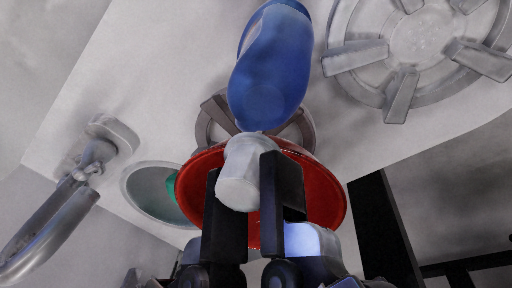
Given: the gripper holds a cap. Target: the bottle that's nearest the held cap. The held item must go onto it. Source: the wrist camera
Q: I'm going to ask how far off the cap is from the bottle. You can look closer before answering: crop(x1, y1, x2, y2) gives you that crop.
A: crop(170, 50, 360, 240)
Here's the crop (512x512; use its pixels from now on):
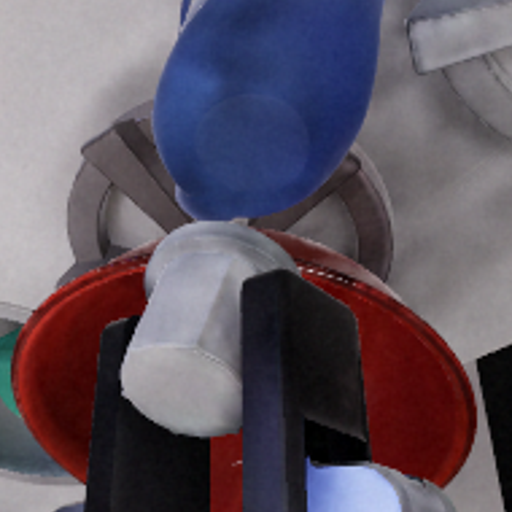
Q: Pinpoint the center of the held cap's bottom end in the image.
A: (227, 284)
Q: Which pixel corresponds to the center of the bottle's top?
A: (250, 148)
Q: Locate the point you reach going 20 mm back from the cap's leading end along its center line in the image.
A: (192, 374)
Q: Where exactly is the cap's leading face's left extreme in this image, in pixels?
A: (152, 263)
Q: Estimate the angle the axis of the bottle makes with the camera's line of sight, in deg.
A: 32°
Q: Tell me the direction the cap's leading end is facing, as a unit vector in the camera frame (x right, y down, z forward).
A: [0.25, -0.60, 0.76]
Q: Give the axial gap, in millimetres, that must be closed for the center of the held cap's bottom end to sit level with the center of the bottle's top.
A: 33.5 mm
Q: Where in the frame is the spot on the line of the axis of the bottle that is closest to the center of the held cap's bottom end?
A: (229, 261)
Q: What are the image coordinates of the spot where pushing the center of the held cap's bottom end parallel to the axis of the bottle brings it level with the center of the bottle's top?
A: (248, 170)
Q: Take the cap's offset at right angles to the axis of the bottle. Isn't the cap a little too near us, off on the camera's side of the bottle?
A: No
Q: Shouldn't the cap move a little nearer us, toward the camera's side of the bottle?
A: Yes
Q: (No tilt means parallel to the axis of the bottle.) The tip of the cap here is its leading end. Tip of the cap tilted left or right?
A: Right
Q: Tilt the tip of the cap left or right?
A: Left
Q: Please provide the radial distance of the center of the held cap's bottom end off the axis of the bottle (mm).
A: 5.1 mm
